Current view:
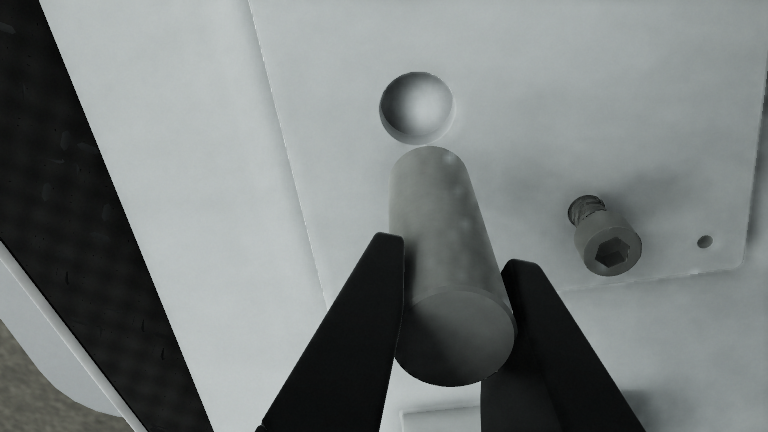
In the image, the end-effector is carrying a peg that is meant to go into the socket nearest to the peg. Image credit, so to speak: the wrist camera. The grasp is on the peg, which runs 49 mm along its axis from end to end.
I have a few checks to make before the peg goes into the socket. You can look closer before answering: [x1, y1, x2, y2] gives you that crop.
[200, 0, 620, 420]
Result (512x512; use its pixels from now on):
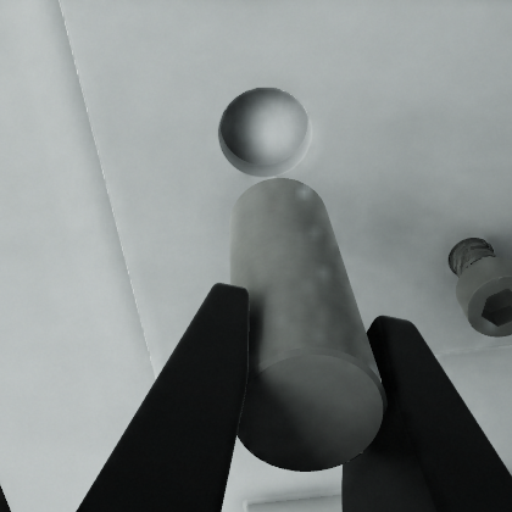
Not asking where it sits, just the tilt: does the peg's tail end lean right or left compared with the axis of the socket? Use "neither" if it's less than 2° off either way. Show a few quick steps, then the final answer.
Leading end at [278, 223]
30 mm back along its center line: [293, 318]
If it were straight, that would be at [289, 319]
The difference has a component of 4.2 px right
At about 7.92 px/mm, that's 4.2 / 7.92 = 0.5 mm
Its tail end leans asin(0.5 / 30) = 1° that way, so its leading end points left
Answer: neither
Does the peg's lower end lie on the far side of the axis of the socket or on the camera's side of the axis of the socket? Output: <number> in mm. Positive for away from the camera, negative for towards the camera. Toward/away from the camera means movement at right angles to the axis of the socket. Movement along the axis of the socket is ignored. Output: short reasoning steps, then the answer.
Leading end at [278, 223], socket at [265, 133]
Gap along the axis ≈ 23.4 mm
Pushed straight in, it lands at [272, 173]
Its miss has a component of 40.6 px away from the camera
Scale that way ≈ 5.04 px/mm
Offset = 40.6 / 5.04 = 8.1 mm
Answer: +8.1
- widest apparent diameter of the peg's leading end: 99 px
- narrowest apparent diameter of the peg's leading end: 90 px
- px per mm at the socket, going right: 5.4
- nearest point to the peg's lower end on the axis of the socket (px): [269, 177]
